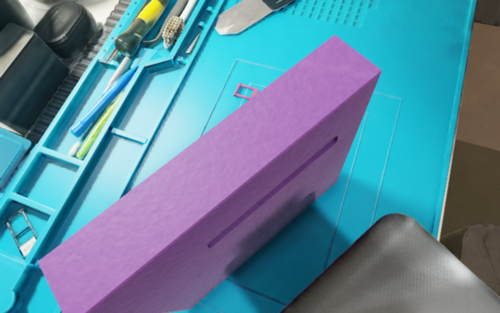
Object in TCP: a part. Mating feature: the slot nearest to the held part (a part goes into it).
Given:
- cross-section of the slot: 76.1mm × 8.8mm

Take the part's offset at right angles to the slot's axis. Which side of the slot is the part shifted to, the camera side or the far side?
The camera side, 6.0 mm.

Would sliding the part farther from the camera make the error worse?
No

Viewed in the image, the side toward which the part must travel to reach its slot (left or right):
Right

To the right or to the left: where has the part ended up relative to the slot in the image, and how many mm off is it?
To the left, 5.4 mm

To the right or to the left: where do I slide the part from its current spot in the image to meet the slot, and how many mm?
To the right, 5.4 mm
